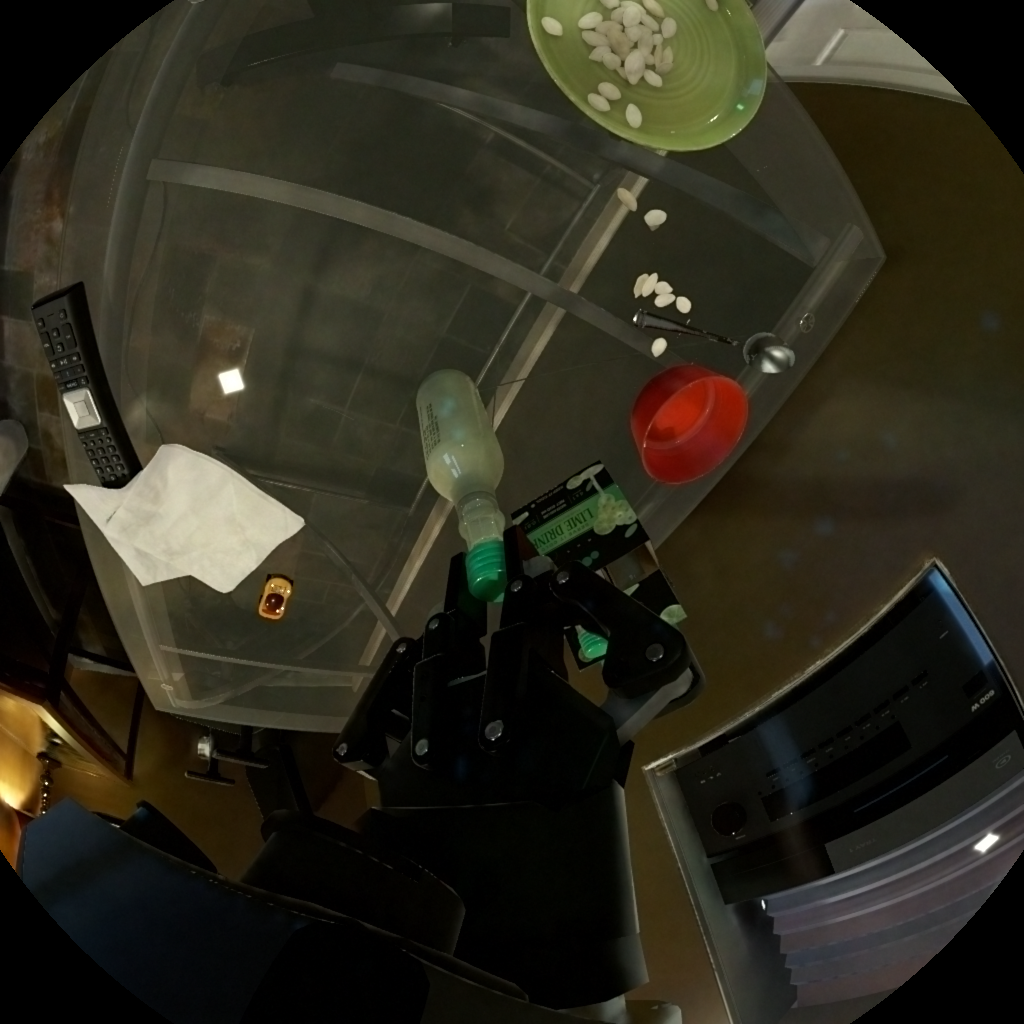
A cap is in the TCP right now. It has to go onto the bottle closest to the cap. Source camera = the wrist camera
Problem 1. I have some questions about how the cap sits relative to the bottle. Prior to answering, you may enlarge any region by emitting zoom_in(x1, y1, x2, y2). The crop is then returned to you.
zoom_in(410, 480, 550, 620)
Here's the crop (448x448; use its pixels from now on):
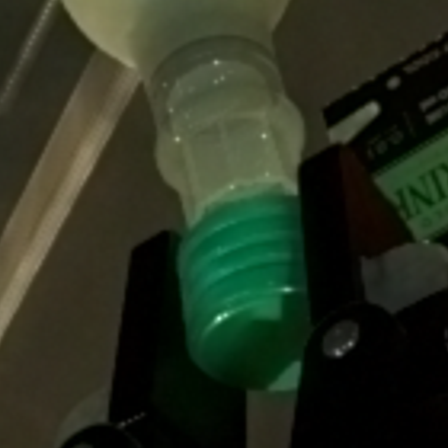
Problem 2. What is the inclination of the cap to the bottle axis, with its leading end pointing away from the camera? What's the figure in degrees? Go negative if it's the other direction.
0
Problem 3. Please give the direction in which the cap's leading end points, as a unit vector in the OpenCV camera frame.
[-0.15, -0.71, 0.68]
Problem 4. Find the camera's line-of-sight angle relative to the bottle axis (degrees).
51
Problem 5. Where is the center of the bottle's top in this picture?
[251, 218]
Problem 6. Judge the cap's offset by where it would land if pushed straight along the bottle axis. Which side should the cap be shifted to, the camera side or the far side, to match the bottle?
The far side, 11.0 mm.
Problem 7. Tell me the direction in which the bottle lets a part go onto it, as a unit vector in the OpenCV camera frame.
[-0.25, -0.69, 0.68]
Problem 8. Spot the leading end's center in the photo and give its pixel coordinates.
[265, 247]
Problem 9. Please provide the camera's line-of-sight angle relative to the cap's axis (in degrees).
52
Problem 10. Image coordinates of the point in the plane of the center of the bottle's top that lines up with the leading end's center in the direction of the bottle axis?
[244, 173]
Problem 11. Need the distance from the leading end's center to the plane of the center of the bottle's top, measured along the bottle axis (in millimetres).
14.8
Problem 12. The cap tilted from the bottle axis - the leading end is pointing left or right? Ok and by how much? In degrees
6 degrees right
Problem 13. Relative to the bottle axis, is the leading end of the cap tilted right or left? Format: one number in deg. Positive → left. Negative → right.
-6
